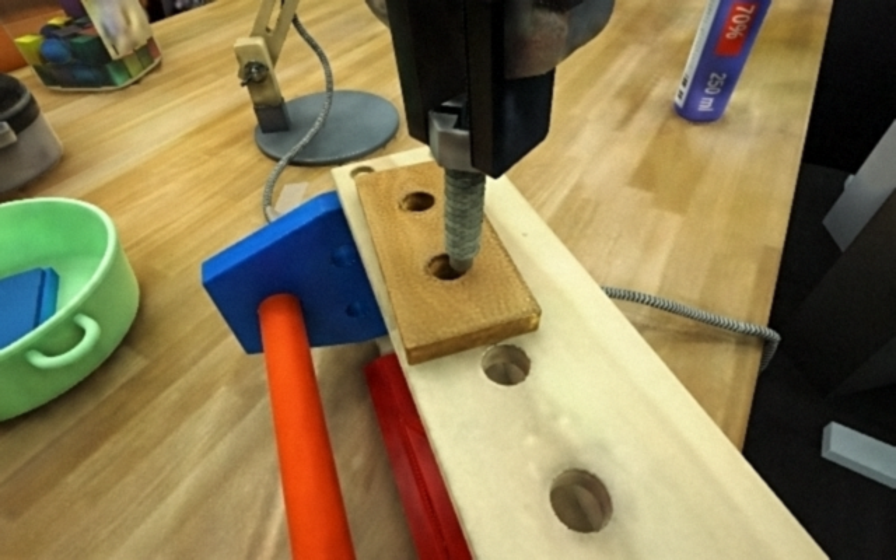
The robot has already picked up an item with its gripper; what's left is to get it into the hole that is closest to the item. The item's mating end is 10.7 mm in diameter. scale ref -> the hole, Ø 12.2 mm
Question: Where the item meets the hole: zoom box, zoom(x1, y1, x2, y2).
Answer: zoom(360, 90, 560, 290)
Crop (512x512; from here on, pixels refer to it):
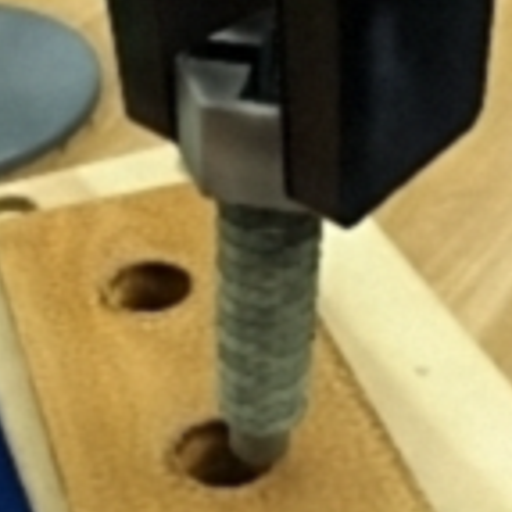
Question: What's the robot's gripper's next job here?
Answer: Tilt the item's top 2° left and 2° to the far side, pivoting on its lower end. Shift the item 4 mm left and 2 mm to the far side. Then slide it straight in.
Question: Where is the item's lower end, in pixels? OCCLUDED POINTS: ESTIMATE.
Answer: (260, 445)
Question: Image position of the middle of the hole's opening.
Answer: (225, 451)
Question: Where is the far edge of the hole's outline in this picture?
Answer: (225, 417)
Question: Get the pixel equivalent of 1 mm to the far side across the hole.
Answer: 5.6
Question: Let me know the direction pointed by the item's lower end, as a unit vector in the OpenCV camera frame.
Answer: [-0.01, 0.66, 0.75]
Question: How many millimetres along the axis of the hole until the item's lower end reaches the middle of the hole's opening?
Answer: 3 mm
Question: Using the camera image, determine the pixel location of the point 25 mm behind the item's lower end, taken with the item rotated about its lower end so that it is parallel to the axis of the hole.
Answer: (256, 280)
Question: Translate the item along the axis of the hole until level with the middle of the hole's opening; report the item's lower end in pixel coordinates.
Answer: (260, 460)
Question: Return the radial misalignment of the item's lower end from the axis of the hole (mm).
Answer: 5
